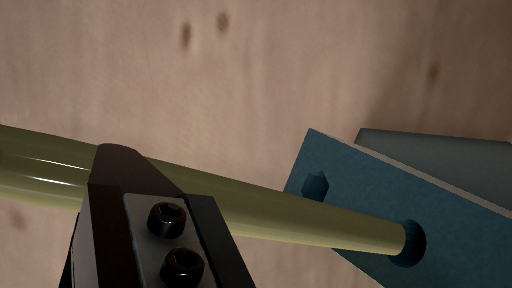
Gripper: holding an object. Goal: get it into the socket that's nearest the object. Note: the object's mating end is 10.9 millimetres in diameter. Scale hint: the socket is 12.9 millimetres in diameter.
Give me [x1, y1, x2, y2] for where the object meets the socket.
[280, 88, 480, 288]
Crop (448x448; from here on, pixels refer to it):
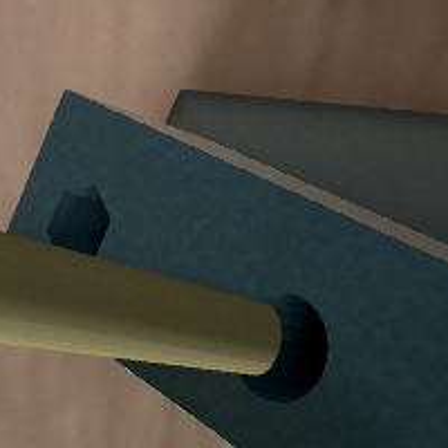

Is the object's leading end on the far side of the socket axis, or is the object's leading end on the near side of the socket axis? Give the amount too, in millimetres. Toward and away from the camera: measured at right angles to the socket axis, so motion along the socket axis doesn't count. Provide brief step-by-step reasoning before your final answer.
Leading end at x=258, y=338, socket at x=279, y=346
Gap along the axis ≈ 1.6 mm
Pushed straight in, it lands at x=266, y=339
Its miss has a component of 13.6 px to the far side
Scale that way ≈ 7.28 px/mm
Offset = 13.6 / 7.28 = 1.9 mm
=> 1.9 mm to the far side

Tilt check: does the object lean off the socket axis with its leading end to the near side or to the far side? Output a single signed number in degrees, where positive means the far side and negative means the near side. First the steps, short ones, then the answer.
Leading end at x=258, y=338
30 mm back along its center line: x=30, y=293
If it were straight, that would be at x=84, y=304
The difference has a component of 66.0 px to the far side
At about 6.66 px/mm, that's 66.0 / 6.66 = 9.9 mm
Its back end leans asin(9.9 / 30) = 19° that way, so its leading end points to the near side
=> -19

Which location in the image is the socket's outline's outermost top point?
x=286, y=292
